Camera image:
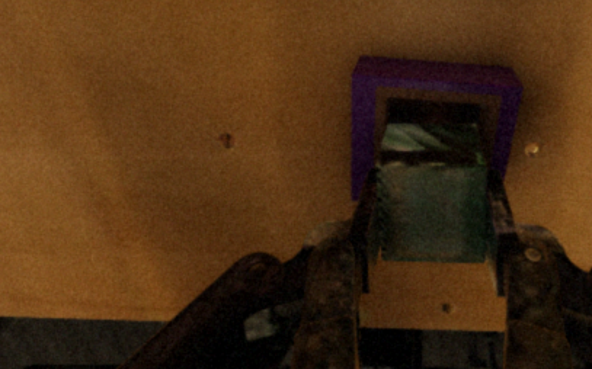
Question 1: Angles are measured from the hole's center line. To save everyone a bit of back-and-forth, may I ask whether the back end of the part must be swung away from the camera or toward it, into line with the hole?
Away

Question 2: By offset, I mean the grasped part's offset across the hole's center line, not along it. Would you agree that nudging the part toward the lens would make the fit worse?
No

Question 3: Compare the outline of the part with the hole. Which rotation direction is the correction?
Clockwise

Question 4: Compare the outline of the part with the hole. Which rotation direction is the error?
Counterclockwise

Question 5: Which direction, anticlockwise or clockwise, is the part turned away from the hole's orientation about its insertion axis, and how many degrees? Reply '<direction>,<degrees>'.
anticlockwise,6
